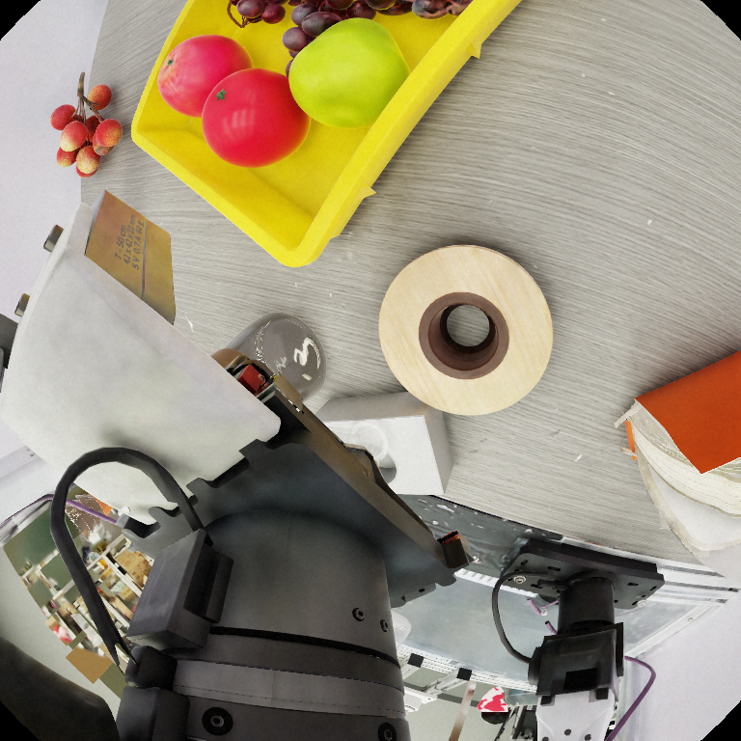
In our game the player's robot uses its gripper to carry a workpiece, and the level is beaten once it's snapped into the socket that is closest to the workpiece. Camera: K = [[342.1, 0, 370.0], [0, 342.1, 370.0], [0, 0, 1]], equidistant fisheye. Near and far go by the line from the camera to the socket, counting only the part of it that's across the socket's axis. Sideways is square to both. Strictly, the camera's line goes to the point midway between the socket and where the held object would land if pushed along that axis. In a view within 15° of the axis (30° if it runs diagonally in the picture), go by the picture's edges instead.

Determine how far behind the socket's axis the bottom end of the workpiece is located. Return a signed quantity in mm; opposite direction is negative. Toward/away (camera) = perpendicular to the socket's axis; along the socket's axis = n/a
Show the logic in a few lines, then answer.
Leading end at [369, 441], socket at [371, 465]
Gap along the axis ≈ 8.1 mm
Pushed straight in, it lands at [373, 435]
Its miss has a component of 26.6 px toward the viewer
Scale that way ≈ 0.86 px/mm
Offset = 26.6 / 0.86 = 30.9 mm
=> -30.9

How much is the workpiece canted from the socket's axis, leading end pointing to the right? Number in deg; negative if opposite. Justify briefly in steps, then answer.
Leading end at [369, 441]
10 mm back along its center line: [363, 446]
If it were straight, that would be at [364, 448]
The difference has a component of 2.3 px to the left
At about 1.33 px/mm, that's 2.3 / 1.33 = 1.7 mm
Its rear end leans asin(1.7 / 10) = 10° that way, so its leading end points to the right
=> 10

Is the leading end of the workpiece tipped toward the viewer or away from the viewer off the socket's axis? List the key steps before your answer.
Leading end at [369, 441]
10 mm back along its center line: [363, 446]
If it were straight, that would be at [364, 448]
The difference has a component of 0.7 px toward the viewer
At about 0.94 px/mm, that's 0.7 / 0.94 = 0.7 mm
Its rear end leans asin(0.7 / 10) = 4° that way, so its leading end points away from the viewer
=> Away

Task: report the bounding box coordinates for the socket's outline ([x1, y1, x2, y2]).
[347, 443, 396, 485]

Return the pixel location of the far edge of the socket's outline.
[361, 479]

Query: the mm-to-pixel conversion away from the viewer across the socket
0.8

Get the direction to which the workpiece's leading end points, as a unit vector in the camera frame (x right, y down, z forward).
[0.49, -0.26, 0.83]

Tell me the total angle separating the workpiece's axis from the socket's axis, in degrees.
11 degrees
